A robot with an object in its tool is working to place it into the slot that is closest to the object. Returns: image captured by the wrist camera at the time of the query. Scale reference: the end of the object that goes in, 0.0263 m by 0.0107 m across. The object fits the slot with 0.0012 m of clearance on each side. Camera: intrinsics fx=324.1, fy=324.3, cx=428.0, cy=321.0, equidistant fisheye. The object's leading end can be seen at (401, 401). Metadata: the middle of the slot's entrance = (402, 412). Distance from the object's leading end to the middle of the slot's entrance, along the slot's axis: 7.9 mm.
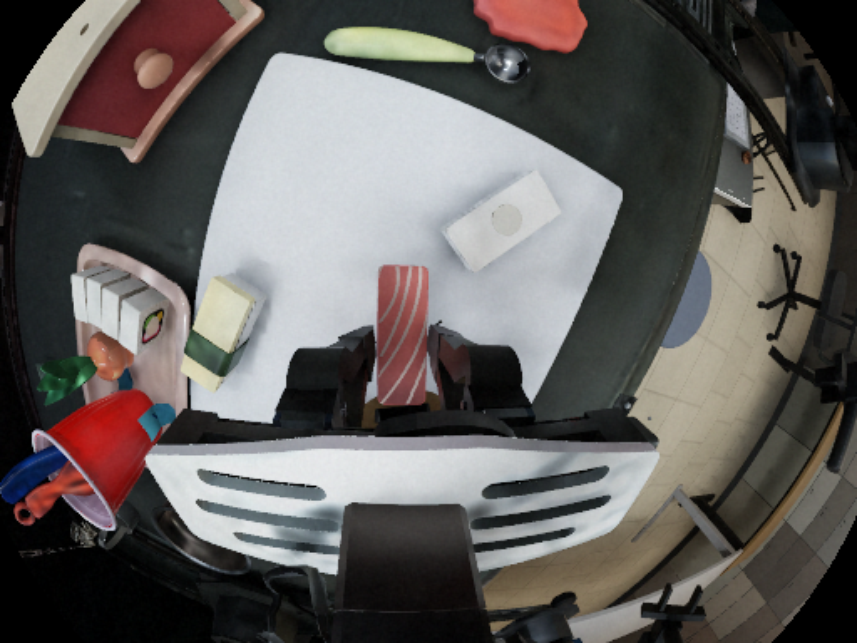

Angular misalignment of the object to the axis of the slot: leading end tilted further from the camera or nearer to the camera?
nearer

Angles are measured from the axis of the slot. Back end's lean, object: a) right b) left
a

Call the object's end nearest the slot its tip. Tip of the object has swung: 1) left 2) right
1
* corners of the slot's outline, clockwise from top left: (378, 409), (426, 403), (428, 416), (377, 422)
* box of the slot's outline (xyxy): [377, 403, 428, 422]
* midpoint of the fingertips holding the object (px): (401, 335)
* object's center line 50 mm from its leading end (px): (402, 312)
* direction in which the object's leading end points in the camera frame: [-0.03, 0.99, 0.10]
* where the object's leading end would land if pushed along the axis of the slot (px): (403, 413)
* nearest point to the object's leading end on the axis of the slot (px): (400, 401)
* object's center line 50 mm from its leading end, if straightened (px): (388, 317)
